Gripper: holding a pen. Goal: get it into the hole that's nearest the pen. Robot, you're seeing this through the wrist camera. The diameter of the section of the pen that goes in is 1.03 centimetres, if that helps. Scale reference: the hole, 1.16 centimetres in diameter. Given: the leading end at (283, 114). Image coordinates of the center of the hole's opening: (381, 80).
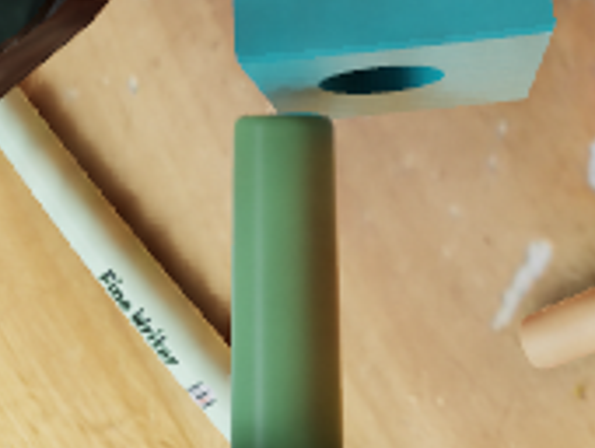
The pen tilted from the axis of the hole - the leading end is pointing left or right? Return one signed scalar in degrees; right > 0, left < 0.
4

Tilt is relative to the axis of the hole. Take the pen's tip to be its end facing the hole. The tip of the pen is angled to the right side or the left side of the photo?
It is angled to the right side.

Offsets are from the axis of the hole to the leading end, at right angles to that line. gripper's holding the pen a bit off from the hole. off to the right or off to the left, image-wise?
to the left

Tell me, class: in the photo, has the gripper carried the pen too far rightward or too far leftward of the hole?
It has carried it too far leftward.

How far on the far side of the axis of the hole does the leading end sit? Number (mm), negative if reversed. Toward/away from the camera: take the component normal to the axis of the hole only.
1.8

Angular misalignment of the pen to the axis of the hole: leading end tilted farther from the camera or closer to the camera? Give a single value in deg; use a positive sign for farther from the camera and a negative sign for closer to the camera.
-9

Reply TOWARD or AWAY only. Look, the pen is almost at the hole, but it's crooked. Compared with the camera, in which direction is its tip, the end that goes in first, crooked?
TOWARD

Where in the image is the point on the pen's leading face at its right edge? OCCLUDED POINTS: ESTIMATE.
(334, 113)

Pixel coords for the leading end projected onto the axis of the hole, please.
(383, 102)

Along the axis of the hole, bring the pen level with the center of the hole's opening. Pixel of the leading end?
(282, 92)
